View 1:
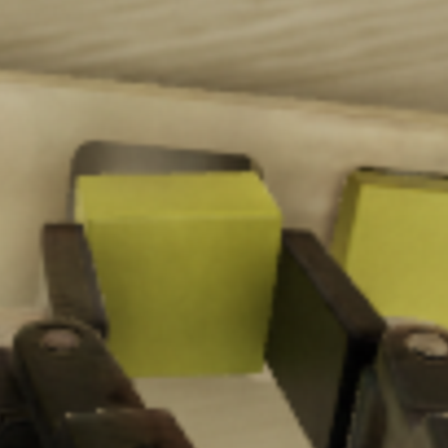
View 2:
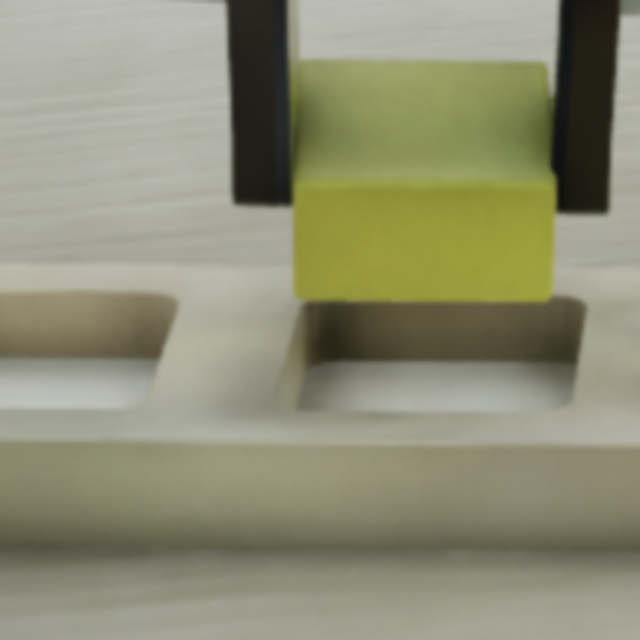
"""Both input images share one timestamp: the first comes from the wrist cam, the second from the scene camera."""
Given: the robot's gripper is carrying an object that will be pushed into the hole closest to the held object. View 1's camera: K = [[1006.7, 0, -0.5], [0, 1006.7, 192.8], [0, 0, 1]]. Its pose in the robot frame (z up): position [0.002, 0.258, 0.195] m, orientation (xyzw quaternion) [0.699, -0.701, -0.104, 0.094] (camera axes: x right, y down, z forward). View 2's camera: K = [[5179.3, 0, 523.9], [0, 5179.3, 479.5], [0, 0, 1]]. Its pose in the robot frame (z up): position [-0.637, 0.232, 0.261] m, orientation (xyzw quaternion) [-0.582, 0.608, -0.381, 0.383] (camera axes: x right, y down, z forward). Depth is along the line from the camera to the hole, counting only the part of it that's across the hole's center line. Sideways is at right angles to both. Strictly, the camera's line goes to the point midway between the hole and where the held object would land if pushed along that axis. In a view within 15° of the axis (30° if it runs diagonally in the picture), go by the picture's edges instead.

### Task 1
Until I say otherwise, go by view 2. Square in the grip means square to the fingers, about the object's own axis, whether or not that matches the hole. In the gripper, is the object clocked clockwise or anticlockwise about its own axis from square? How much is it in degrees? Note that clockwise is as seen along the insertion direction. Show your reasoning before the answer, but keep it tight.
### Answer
Across its leading end, its midline runs from [294, 237] to [548, 240]
Square in the fingers, that would run from [294, 235] to [548, 242]
So it's rolled about 2° anticlockwise
So: 2° anticlockwise

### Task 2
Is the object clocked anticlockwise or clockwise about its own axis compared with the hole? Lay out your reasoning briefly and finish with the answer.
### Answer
Across its leading end, its midline runs from [294, 237] to [548, 240]
Matched to the hole, that would run from [294, 231] to [548, 246]
So it's rolled about 6° anticlockwise
So: Anticlockwise

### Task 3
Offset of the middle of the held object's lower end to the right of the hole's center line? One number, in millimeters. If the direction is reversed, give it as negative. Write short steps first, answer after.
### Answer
Leading end at [421, 239], hole at [433, 351]
Gap along the axis ≈ 13.7 mm
Pushed straight in, it lands at [424, 343]
Its miss has a component of 8.4 px to the left
Scale that way ≈ 8.24 px/mm
Offset = 8.4 / 8.24 = 1.0 mm
So: -1.0

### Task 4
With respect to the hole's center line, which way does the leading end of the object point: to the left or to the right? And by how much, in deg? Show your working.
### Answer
Leading end at [421, 239]
10 mm back along its center line: [422, 166]
If it were straight, that would be at [418, 161]
The difference has a component of 3.7 px to the right
At about 8.37 px/mm, that's 3.7 / 8.37 = 0.4 mm
Its tail end leans asin(0.4 / 10) = 2° that way, so its leading end points to the left
So: 2° left

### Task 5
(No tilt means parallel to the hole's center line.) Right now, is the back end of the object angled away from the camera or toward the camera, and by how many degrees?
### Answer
Toward the camera, 9 degrees

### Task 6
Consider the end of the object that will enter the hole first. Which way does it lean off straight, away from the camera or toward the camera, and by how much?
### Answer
Away from the camera, 9°

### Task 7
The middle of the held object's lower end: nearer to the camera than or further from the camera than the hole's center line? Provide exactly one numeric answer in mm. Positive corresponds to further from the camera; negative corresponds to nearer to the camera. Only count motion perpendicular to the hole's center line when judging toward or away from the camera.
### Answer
2.5
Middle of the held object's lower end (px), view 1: [161, 251]
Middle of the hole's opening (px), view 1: [156, 239]
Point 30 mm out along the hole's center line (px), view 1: [181, 300]
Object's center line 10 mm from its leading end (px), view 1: [172, 280]
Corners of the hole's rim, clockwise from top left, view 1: [73, 138], [265, 157], [234, 336], [52, 318]
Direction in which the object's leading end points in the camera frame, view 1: [-0.03, -0.42, 0.91]
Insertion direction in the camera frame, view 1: [0.01, -0.28, 0.96]
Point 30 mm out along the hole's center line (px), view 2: [426, 118]
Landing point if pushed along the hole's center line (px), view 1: [151, 227]
